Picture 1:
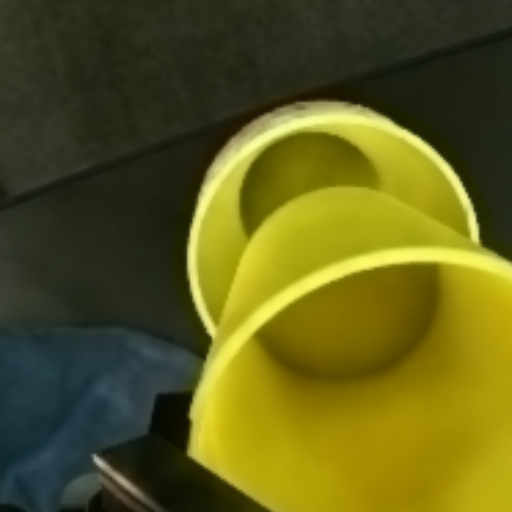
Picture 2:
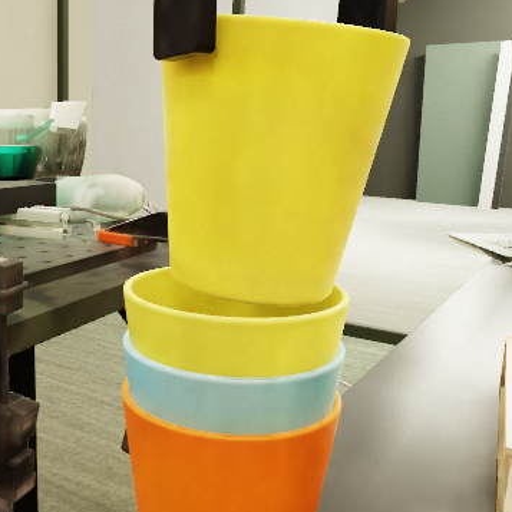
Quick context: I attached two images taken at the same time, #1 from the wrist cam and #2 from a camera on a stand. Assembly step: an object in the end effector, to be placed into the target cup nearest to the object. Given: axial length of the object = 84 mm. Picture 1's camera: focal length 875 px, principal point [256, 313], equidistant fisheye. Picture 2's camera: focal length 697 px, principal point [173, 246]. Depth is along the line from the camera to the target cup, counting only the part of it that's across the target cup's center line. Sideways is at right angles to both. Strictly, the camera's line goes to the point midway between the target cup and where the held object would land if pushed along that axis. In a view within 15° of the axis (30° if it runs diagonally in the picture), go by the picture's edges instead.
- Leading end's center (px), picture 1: [341, 287]
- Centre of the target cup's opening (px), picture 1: [336, 262]
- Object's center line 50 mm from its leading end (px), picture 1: [373, 372]
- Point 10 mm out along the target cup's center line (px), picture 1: [340, 272]
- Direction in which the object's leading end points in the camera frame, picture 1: [-0.05, -0.39, 0.92]
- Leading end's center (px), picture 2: [249, 282]
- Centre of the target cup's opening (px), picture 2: [235, 287]
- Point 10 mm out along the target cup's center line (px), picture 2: [236, 259]
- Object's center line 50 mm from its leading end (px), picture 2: [267, 137]
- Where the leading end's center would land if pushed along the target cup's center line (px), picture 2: [249, 290]
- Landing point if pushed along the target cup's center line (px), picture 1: [339, 284]

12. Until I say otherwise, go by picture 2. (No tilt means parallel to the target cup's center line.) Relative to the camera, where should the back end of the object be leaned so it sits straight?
Away from the camera

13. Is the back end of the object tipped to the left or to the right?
right

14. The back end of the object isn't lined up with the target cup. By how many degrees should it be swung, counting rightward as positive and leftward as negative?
-4°

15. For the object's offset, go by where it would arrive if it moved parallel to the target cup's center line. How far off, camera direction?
3.6 mm too close to the camera.

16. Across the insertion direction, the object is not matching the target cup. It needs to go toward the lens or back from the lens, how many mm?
Back from the lens, 3.6 mm.
